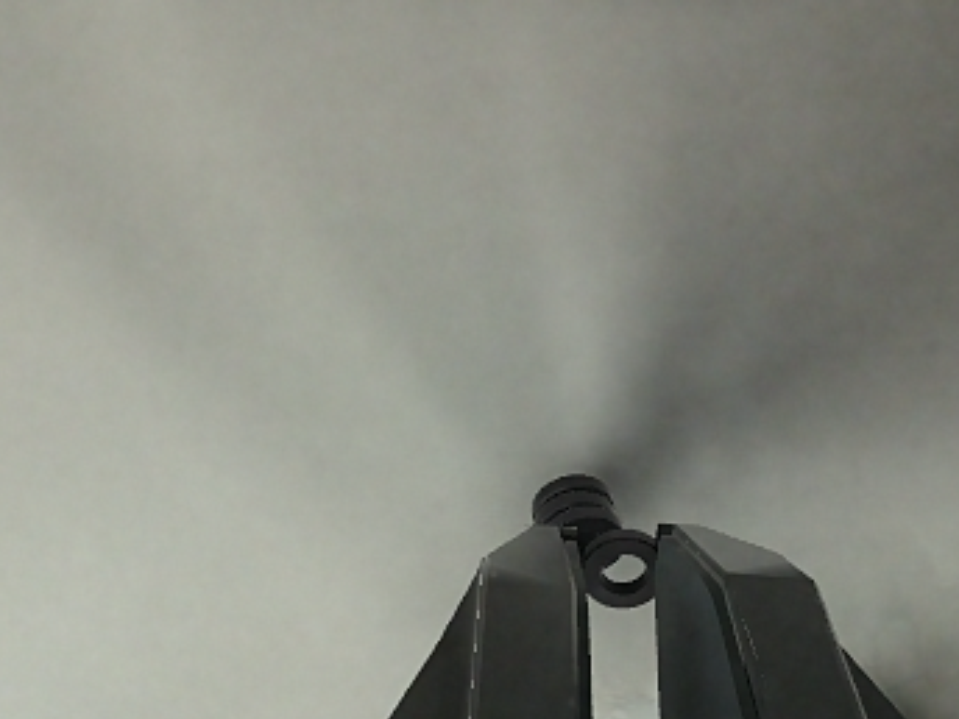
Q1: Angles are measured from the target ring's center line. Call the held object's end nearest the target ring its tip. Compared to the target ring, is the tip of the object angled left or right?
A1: Right.
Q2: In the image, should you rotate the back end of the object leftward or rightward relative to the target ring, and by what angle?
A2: Rightward, 5°
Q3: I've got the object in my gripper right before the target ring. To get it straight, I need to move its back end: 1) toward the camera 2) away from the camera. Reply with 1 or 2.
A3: 2
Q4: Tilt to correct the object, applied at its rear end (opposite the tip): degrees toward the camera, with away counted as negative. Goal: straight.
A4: -15°
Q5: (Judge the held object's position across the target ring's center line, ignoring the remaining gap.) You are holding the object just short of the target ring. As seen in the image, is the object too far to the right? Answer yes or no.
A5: Yes
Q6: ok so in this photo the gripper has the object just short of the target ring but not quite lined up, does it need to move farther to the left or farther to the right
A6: farther to the left
